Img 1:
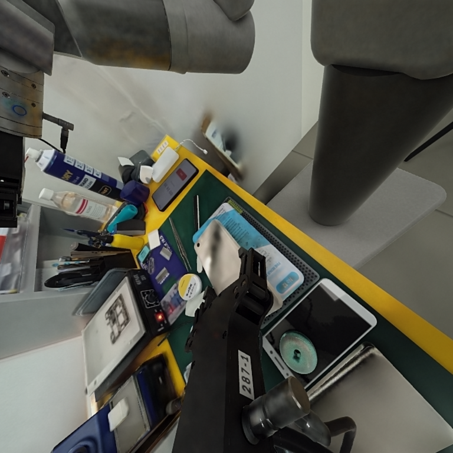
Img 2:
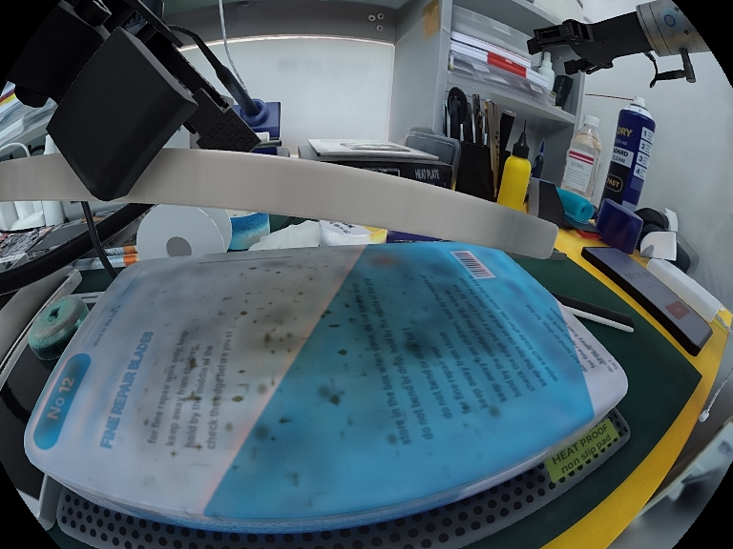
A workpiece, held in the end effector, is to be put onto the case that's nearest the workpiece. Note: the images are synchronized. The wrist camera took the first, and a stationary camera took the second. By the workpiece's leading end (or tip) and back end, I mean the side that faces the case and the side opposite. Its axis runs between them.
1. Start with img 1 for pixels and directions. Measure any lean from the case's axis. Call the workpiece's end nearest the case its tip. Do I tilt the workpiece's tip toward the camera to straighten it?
No.

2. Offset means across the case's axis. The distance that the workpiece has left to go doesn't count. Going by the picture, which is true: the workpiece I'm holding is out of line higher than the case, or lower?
lower

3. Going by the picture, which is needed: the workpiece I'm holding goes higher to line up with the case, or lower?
higher

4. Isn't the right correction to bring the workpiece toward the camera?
No

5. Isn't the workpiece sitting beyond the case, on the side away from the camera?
No
